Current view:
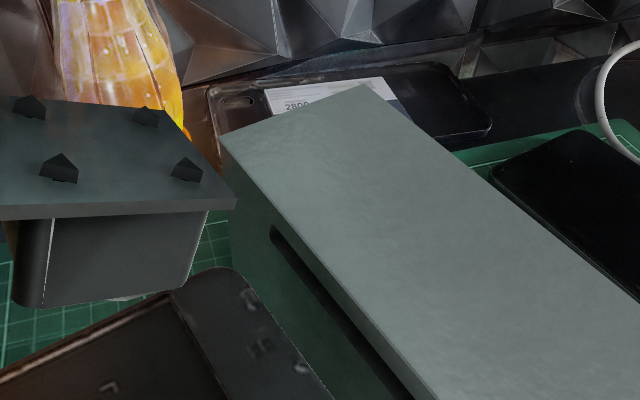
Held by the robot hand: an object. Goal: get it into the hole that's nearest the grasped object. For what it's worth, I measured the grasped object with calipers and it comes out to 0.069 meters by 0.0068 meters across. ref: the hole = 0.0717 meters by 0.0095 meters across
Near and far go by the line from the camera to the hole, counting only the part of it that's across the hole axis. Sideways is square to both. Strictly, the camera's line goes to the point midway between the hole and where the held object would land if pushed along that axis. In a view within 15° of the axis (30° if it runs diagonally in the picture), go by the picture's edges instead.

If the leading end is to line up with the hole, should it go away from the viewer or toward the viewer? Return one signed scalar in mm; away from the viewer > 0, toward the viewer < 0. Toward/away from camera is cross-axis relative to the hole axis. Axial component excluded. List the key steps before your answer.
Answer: Leading end at (293,341), hole at (339,317)
Gap along the axis ≈ 12.6 mm
Pushed straight in, it lands at (331,318)
Its miss has a component of 7.4 px away from the viewer
Scale that way ≈ 1.32 px/mm
Offset = 7.4 / 1.32 = 5.6 mm
Answer: -5.6
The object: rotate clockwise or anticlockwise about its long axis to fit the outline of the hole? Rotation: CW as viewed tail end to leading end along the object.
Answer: Clockwise
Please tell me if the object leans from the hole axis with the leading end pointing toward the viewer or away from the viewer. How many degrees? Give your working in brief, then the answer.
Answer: If it were straight, the object would be seen about 74° from end-on
It's seen about 75° from end-on
Its tail end leans 75 - 74 = 1° away from the viewer, so its leading end points toward the viewer
Answer: Toward, 1 degree
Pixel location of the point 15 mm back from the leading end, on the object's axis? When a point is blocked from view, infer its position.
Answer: (243,372)
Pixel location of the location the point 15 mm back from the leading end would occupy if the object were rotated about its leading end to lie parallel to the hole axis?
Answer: (243,372)
